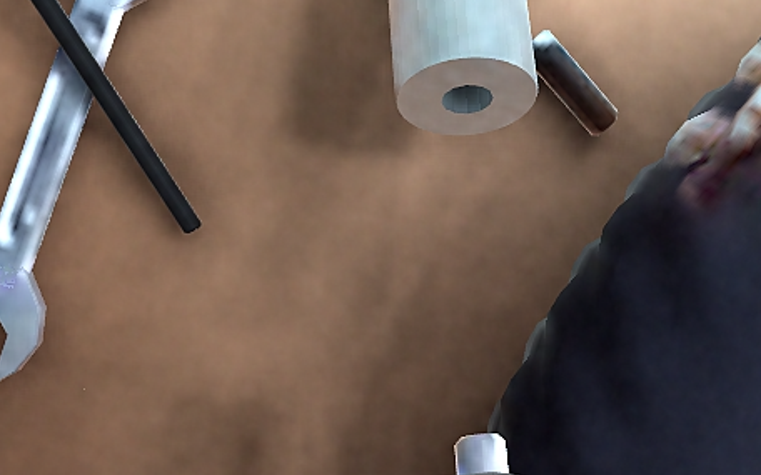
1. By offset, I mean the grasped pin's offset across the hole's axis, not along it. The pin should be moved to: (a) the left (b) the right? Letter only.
b
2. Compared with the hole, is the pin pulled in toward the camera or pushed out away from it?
Pulled in
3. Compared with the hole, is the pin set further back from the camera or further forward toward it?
Further forward
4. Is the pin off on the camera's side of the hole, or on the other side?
the camera's side
